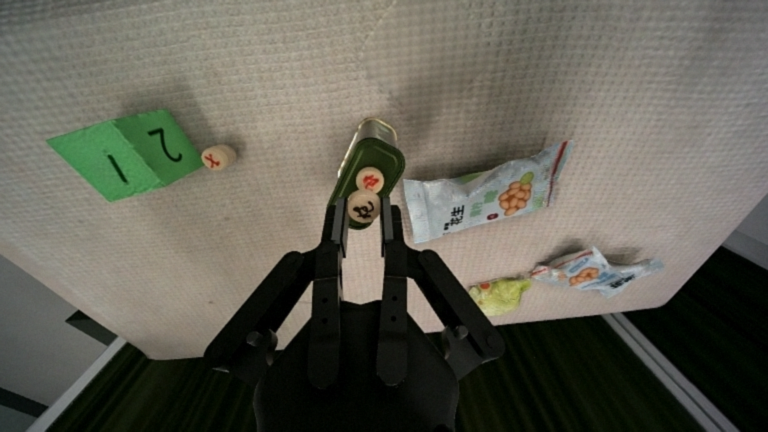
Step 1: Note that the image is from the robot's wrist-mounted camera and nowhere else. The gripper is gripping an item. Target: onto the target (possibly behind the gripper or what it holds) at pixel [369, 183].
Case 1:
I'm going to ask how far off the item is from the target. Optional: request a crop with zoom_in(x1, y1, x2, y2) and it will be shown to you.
zoom_in(310, 140, 410, 240)
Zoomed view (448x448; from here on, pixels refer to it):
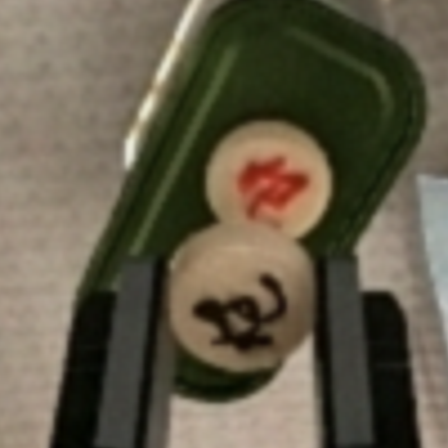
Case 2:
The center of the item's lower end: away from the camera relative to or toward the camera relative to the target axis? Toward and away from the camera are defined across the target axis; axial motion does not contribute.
Toward
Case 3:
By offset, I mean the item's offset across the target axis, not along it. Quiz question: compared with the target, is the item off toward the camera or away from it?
Toward it
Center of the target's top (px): [268, 194]
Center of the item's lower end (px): [243, 280]
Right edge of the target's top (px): [327, 197]
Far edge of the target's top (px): [265, 246]
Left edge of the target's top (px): [208, 190]
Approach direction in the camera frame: [-0.04, -0.55, 0.83]
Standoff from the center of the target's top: 37.6 mm
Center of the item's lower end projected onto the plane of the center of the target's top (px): [250, 184]
